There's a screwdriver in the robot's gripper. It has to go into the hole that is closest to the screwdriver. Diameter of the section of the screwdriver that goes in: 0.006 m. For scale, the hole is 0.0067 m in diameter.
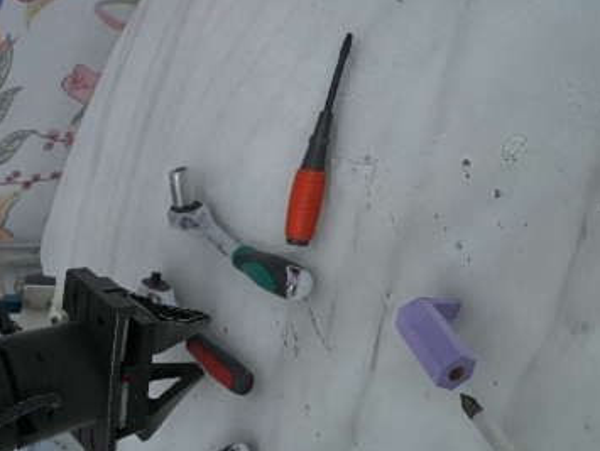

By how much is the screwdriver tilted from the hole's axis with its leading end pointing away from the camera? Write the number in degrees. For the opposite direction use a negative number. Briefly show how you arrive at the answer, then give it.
If it were straight, the screwdriver would be seen about 58° from end-on
It's seen about 59° from end-on
Its rear end leans 59 - 58 = 1° further from the camera, so its leading end points nearer to the camera
So: -1

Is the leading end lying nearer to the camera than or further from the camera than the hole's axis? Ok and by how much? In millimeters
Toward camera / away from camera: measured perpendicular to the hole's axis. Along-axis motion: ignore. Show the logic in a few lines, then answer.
Leading end at (461, 394), hole at (456, 373)
Gap along the axis ≈ 6.5 mm
Pushed straight in, it lands at (452, 382)
Its miss has a component of 4.9 px further from the camera
Scale that way ≈ 1.5 px/mm
Offset = 4.9 / 1.5 = 3.3 mm
So: Further, 3.3 mm

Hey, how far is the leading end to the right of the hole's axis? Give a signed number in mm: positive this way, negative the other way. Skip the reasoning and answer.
-3.1

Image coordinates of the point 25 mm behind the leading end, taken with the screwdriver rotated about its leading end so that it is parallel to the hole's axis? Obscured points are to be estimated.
(497, 443)
